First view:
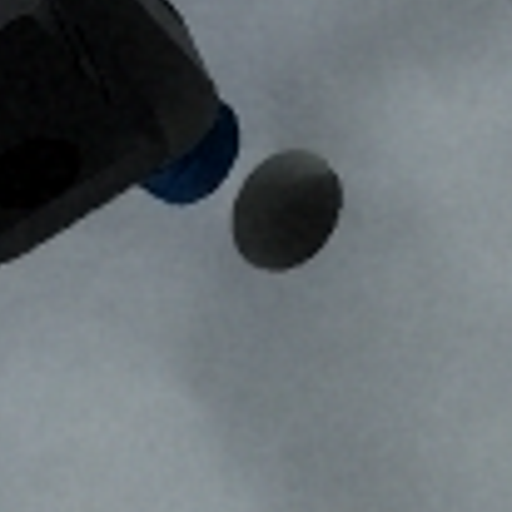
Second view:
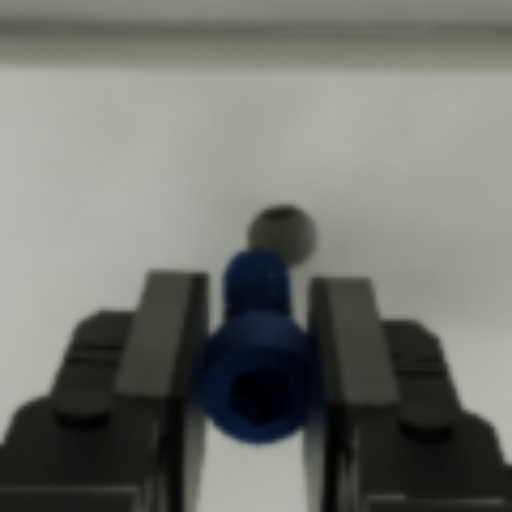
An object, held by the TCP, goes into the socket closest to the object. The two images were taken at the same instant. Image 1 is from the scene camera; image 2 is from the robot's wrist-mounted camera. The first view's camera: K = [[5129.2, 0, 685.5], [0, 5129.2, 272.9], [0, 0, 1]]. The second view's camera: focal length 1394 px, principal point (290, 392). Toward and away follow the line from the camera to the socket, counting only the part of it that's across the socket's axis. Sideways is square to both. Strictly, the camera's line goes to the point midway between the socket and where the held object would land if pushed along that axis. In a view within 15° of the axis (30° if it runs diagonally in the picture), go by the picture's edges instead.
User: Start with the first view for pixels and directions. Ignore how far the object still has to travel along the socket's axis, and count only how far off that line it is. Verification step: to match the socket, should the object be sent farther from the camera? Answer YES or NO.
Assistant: NO
